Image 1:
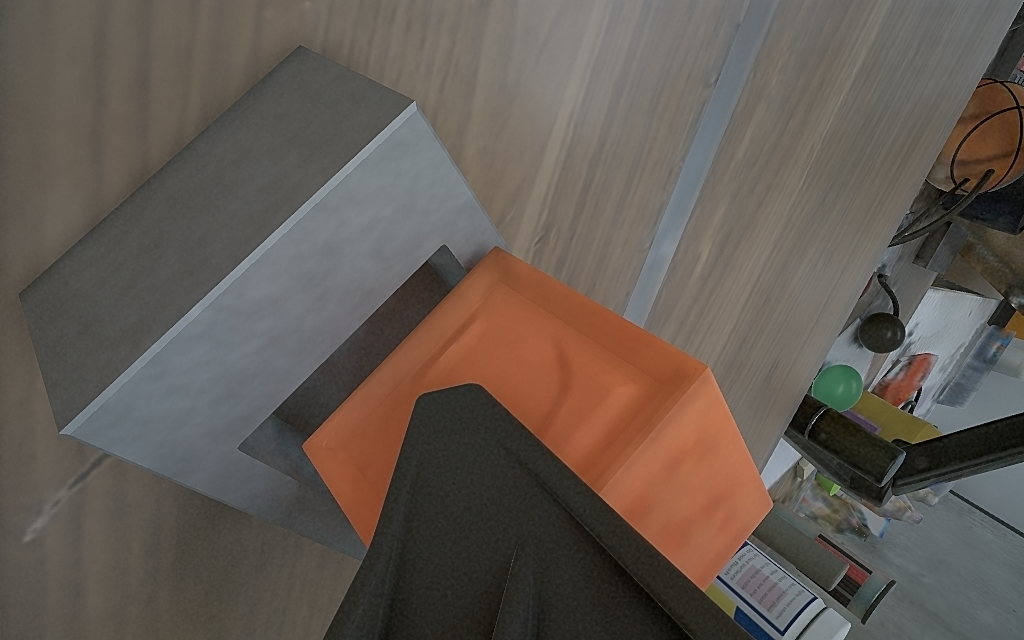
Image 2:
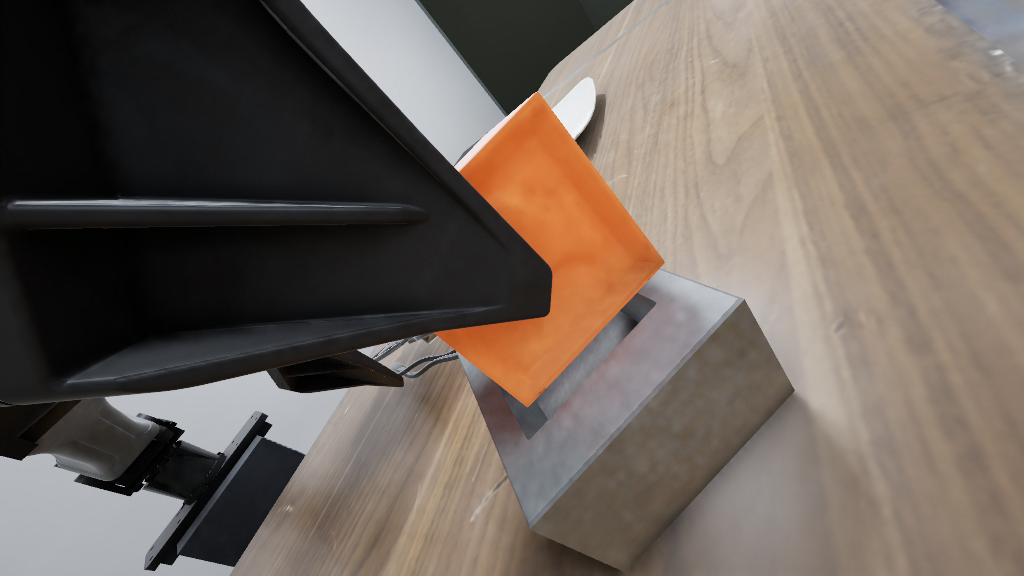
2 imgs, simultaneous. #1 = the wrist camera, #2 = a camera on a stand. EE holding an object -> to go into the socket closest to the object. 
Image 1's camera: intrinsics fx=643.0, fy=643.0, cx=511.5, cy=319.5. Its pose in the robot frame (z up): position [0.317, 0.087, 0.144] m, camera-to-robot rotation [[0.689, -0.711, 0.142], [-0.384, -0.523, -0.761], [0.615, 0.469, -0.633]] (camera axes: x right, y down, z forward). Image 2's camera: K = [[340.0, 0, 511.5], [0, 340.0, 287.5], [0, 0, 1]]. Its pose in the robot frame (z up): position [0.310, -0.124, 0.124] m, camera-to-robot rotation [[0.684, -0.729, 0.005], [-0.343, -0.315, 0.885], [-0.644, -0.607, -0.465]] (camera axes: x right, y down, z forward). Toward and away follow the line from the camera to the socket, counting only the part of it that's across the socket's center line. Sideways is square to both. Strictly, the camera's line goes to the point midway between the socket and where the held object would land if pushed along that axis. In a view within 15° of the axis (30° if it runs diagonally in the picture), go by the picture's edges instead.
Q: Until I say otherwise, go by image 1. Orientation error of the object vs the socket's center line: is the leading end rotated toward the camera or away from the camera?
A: away

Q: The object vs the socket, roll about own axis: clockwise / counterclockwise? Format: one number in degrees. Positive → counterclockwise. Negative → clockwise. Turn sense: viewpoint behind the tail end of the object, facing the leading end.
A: 0

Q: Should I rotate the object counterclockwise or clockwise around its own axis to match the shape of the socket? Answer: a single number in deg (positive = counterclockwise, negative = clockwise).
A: 0
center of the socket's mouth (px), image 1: (415, 403)
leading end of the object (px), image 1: (469, 407)
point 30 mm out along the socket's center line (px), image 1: (495, 488)
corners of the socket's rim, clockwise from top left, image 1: (235, 448), (444, 242), (541, 371), (391, 530)
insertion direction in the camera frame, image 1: [-0.62, -0.47, 0.63]
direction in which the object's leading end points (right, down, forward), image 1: [-0.58, -0.40, 0.71]
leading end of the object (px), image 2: (557, 306)
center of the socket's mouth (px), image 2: (550, 331)
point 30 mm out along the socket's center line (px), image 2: (495, 280)
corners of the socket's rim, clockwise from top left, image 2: (566, 258), (657, 302), (528, 441), (479, 350)
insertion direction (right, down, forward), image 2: [0.64, 0.61, 0.47]
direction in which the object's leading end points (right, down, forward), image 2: [0.67, 0.65, 0.37]
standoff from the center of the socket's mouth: 9 mm
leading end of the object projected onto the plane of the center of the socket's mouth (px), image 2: (571, 320)
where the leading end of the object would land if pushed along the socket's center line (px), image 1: (448, 386)
